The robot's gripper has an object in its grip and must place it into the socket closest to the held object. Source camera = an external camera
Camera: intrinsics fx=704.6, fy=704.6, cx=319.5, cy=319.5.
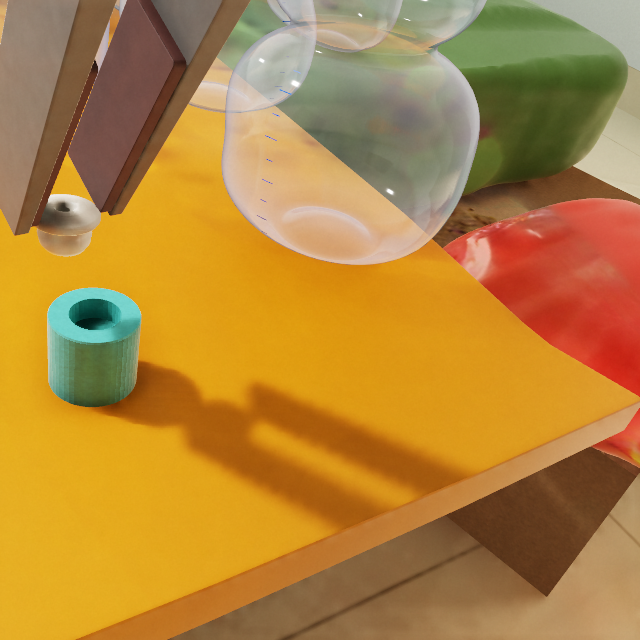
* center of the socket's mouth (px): [95, 313]
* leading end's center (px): [64, 245]
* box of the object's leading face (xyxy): [39, 233, 89, 258]
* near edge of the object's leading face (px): [64, 258]
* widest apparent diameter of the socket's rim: 53 px
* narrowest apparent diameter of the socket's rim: 31 px
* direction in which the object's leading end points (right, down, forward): [-0.21, 0.79, 0.58]
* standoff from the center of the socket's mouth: 21.5 mm
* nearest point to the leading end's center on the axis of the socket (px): [97, 248]
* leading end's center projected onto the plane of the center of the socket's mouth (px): [64, 311]
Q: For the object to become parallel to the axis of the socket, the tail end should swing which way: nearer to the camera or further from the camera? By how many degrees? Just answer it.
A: 1° nearer
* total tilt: 1°
